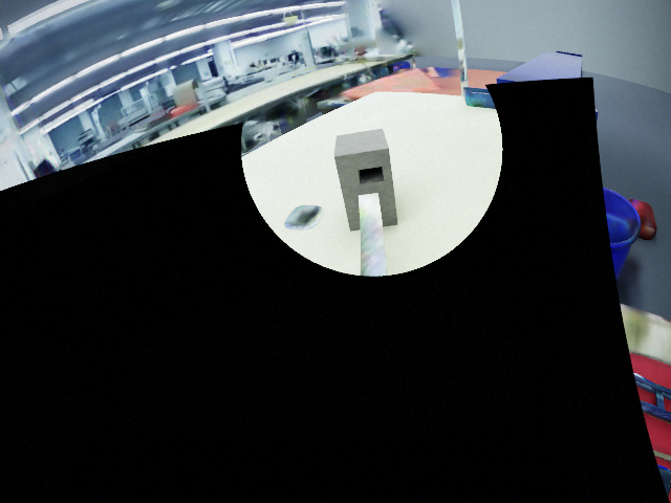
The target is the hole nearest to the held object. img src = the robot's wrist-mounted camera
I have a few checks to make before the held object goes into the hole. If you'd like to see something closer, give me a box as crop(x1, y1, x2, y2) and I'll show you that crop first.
crop(310, 150, 420, 260)
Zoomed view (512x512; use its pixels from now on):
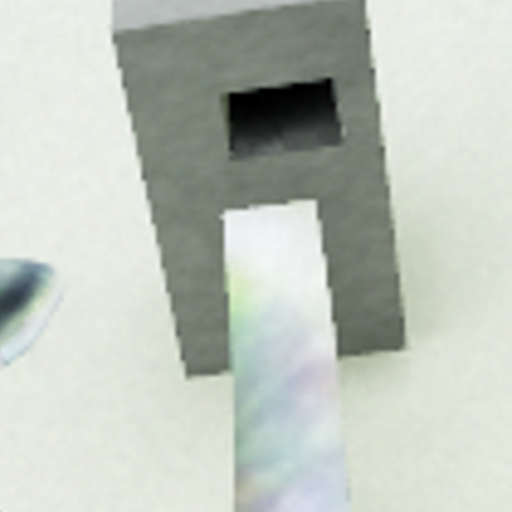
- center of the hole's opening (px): x=282, y=119
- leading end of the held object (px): x=271, y=225
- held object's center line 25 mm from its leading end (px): x=281, y=320
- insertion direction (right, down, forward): [0.04, -0.63, 0.78]
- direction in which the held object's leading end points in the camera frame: [0.02, -0.70, 0.71]
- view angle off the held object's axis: 35°
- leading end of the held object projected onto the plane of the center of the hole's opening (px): x=264, y=149
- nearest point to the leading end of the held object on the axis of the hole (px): x=292, y=193
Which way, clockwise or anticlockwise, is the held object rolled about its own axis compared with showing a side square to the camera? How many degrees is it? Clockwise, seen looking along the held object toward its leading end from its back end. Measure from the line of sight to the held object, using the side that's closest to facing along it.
anticlockwise, 2°
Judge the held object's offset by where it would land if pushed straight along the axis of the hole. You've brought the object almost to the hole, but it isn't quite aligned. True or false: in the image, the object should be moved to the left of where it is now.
False
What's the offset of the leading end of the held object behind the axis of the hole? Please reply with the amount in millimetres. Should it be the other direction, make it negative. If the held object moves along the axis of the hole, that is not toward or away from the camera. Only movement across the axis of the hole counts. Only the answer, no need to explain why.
6
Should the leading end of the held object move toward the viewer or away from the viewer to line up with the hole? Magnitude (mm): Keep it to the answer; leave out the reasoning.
toward, 6 mm
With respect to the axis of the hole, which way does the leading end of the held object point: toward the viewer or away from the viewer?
toward
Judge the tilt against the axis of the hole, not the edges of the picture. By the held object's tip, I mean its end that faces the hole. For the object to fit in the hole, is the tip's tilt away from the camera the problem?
No
